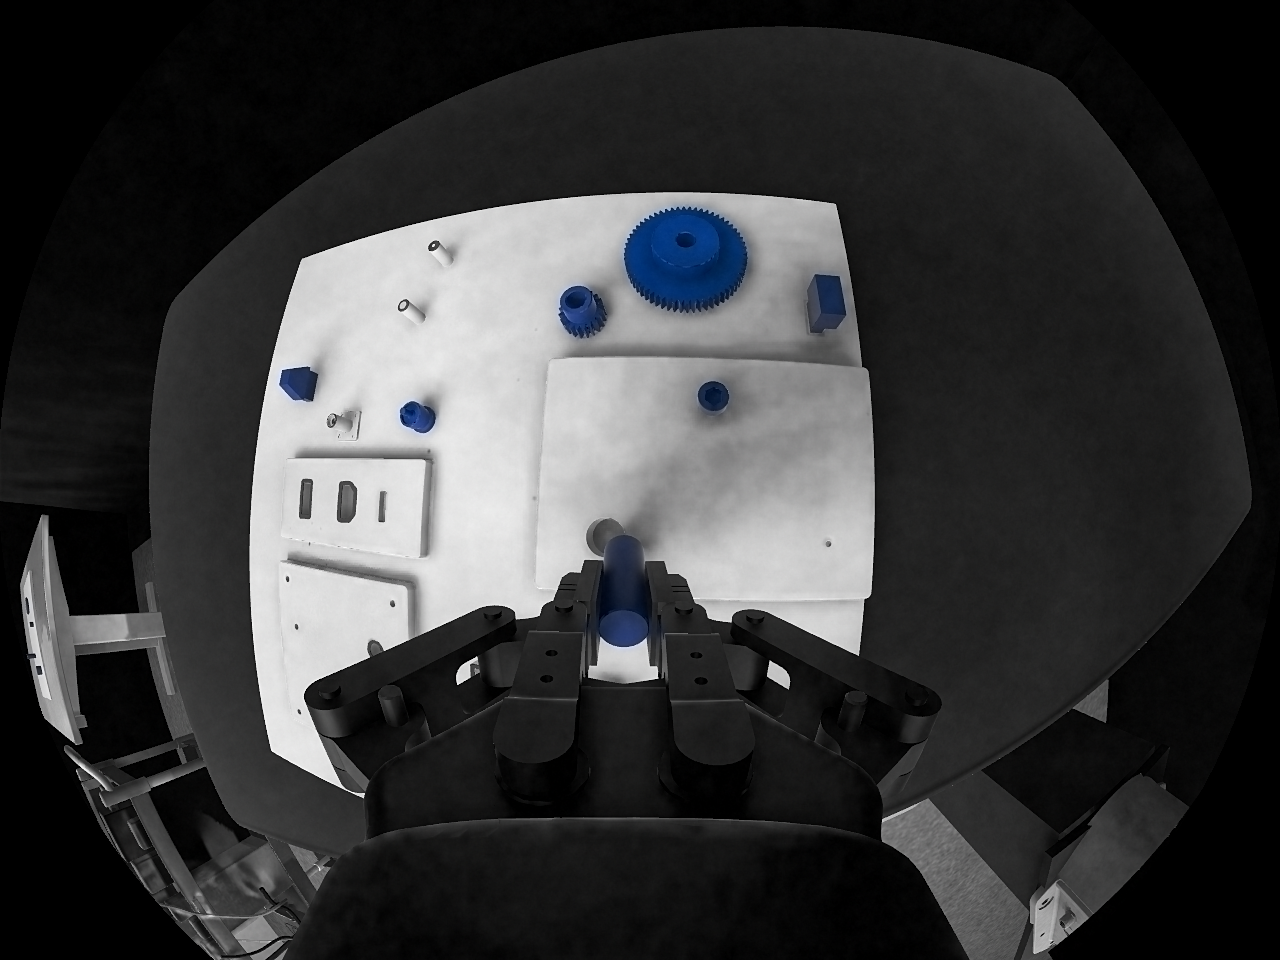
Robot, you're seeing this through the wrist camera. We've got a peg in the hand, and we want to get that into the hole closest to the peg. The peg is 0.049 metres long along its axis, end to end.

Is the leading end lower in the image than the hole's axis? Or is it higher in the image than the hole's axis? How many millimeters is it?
lower, 5.7 mm
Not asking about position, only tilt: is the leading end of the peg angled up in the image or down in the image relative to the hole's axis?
up
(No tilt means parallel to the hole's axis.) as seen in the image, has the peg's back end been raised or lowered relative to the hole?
it's been lowered.
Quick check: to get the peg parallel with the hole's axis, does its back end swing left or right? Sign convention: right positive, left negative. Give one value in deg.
-7
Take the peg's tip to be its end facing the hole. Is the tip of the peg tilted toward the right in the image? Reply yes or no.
no
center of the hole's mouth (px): (605, 537)
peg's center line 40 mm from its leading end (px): (623, 612)
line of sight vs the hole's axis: 10°
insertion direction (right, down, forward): [0.10, 0.10, 0.99]
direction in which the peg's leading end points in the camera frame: [-0.03, -0.35, 0.94]
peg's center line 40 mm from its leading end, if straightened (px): (607, 559)
